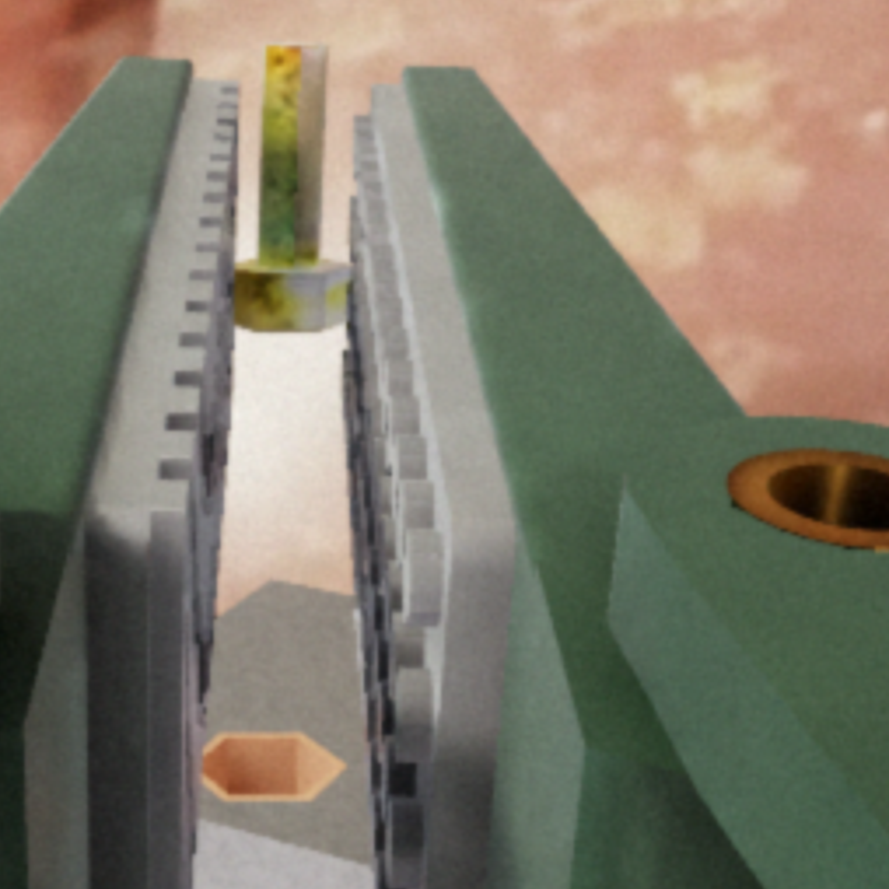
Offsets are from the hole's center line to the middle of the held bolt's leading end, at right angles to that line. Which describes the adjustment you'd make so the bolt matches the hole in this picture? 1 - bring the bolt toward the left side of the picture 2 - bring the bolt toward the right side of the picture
1
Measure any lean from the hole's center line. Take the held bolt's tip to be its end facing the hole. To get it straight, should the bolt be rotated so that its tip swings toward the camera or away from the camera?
Away from the camera
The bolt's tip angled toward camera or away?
toward
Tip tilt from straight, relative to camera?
5° toward the camera.
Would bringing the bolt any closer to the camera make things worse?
Yes
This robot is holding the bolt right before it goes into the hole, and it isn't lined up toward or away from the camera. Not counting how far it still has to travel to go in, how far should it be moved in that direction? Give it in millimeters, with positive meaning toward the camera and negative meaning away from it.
-3.1 mm
